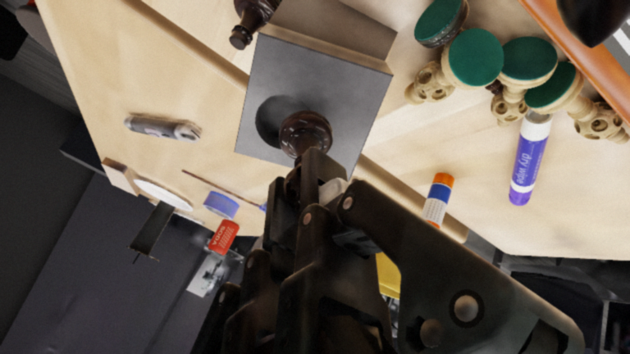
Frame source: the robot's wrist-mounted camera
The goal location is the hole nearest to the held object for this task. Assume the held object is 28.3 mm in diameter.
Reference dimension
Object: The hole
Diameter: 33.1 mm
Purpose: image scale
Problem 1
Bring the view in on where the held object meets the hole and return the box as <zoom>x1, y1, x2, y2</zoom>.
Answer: <zoom>220, 60, 390, 230</zoom>
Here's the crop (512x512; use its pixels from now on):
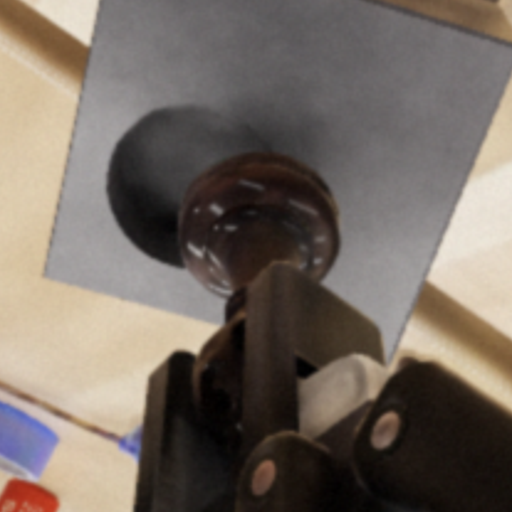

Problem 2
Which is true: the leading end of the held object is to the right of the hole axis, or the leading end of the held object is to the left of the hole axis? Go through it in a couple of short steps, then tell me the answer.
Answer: Leading end at (258, 218), hole at (194, 191)
Gap along the axis ≈ 12.8 mm
Pushed straight in, it lands at (262, 190)
Its miss has a component of 66.5 px right
Scale that way ≈ 5.37 px/mm
Offset = 66.5 / 5.37 = 12.4 mm
So: Right

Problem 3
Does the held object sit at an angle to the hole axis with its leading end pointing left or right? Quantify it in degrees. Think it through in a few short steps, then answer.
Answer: Leading end at (258, 218)
10 mm back along its center line: (259, 251)
If it were straight, that would be at (255, 242)
The difference has a component of 6.0 px right
At about 5.93 px/mm, that's 6.0 / 5.93 = 1.0 mm
Its tail end leans asin(1.0 / 10) = 6° that way, so its leading end points left
So: 6° left

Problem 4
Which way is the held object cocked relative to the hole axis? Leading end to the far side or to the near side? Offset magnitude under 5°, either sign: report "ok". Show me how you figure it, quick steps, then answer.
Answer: If it were straight, the held object would be seen about 24° from end-on
It's seen about 34° from end-on
Its tail end leans 34 - 24 = 10° to the far side, so its leading end points to the near side
So: Near side

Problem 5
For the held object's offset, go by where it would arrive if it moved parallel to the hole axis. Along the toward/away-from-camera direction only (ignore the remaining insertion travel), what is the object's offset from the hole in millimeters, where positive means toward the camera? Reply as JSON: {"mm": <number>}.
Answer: {"mm": 2.9}

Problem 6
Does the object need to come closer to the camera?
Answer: No.

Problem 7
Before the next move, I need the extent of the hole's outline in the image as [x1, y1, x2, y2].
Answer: [106, 104, 283, 270]

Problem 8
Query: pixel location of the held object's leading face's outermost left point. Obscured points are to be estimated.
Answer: (178, 206)

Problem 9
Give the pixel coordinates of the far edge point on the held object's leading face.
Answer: (243, 281)

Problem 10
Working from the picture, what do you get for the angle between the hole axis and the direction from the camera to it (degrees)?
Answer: 23

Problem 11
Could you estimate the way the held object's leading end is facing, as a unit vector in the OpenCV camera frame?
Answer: [-0.04, -0.65, 0.76]

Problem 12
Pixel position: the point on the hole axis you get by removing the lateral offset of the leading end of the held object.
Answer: (186, 218)
